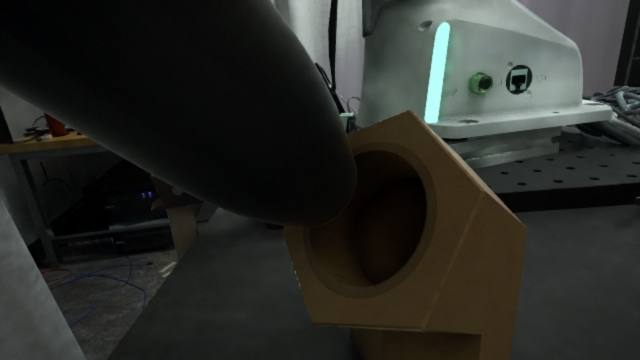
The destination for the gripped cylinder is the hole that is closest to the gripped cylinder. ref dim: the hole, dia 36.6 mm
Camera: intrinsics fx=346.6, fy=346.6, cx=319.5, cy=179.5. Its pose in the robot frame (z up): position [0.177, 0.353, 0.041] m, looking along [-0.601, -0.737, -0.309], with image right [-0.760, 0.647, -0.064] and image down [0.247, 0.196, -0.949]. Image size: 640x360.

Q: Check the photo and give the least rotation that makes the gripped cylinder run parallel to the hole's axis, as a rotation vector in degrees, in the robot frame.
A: [3, 12, -5]

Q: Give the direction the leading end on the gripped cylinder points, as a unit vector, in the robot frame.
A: [-0.69, -0.10, -0.71]

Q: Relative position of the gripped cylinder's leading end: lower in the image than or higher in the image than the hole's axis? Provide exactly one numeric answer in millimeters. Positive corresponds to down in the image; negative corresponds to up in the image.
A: -1.7

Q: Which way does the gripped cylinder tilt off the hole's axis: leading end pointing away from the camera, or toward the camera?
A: Away

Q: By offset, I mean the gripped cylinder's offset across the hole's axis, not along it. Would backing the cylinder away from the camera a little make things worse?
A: Yes

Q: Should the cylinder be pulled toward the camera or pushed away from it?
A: pulled

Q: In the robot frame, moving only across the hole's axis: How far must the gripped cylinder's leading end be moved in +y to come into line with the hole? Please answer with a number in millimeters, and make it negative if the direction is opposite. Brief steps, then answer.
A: Move down in the image ≈ 1.7 mm, along [0.56, -0.07, -0.83]
Move away from the camera ≈ -13.2 mm, along [-0.04, -1.00, 0.05]
y: 1.7 × -0.07 + -13.2 × -1.0 = 13.1 mm
So: 13.1

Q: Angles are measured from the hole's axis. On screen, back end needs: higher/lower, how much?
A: Lower, 12°

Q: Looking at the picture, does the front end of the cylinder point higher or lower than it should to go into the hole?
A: lower
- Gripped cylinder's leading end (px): [318, 189]
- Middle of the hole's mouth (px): [360, 215]
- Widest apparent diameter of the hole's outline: 142 px
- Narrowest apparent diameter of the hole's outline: 111 px
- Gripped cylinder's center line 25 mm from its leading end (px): [262, 137]
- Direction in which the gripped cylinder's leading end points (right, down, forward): [0.51, 0.49, 0.71]
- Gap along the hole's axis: 5.2 mm
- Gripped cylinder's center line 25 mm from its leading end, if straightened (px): [246, 155]
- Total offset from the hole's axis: 13.3 mm
